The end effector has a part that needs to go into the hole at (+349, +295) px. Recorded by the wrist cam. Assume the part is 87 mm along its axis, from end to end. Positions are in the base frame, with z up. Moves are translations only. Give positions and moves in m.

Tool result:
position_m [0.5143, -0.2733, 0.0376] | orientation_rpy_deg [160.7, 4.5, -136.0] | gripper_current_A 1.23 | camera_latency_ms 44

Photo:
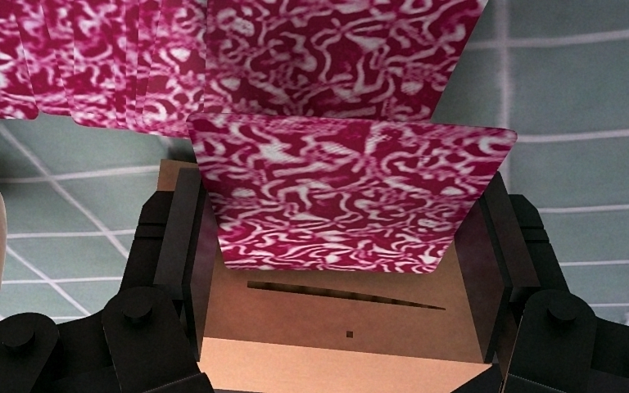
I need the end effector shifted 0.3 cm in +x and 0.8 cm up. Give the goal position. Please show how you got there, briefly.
Now at [0.5143, -0.2733, 0.0376]
Move by [0.0030, 0.0000, 0.0080]
x: 0.5143 + 0.0030 = 0.5173
y: -0.2733 + 0.0000 = -0.2733
z: 0.0376 + 0.0080 = 0.0456
=> [0.5173, -0.2733, 0.0456]
